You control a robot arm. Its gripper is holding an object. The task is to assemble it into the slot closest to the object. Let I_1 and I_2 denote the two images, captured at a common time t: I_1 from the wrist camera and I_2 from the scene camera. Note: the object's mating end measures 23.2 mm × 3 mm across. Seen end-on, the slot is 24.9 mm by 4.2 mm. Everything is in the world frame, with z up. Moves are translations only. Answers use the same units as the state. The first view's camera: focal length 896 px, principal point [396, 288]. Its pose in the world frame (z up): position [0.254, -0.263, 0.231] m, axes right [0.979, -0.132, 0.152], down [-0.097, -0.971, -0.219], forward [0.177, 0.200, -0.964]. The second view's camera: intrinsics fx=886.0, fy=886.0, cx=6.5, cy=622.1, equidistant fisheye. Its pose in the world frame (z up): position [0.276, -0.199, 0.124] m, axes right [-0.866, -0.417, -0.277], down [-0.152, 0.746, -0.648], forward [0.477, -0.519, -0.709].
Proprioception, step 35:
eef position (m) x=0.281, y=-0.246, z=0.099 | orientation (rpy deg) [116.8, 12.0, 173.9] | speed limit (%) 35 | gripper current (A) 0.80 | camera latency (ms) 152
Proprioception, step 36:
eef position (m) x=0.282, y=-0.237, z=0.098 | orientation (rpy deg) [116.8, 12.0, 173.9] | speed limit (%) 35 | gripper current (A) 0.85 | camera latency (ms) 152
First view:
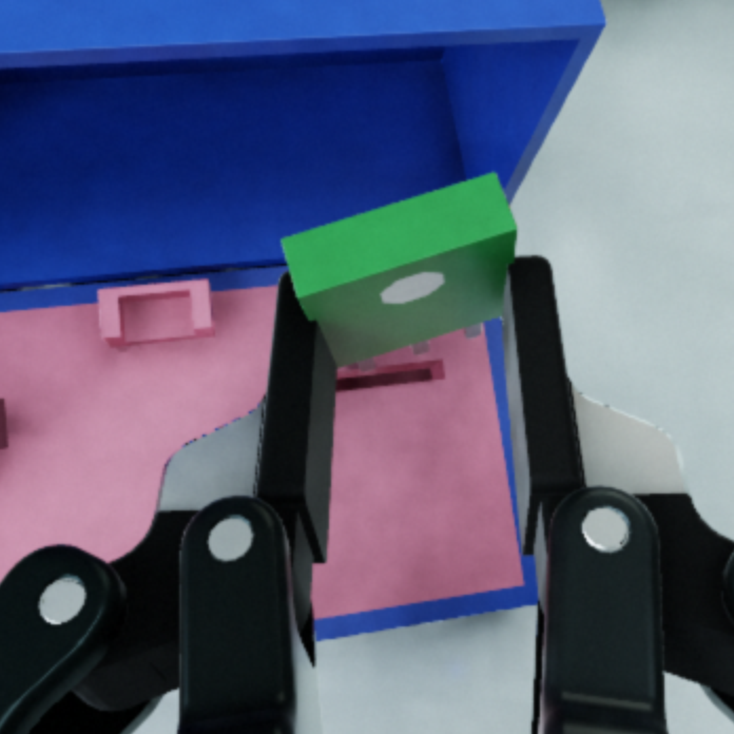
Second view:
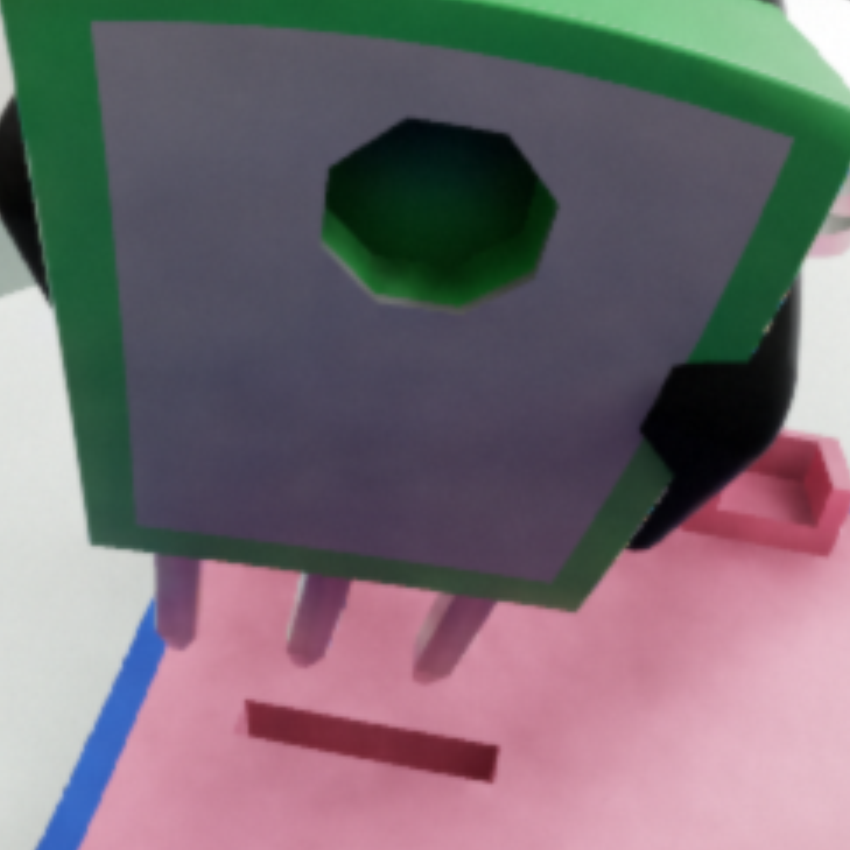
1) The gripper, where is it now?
x=0.282, y=-0.237, z=0.098
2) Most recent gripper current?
0.85 A
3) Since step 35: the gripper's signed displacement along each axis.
x=0.001, y=0.009, z=-0.001
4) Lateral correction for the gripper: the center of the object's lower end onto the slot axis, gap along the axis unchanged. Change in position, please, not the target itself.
x=-0.005, y=-0.002, z=0.000
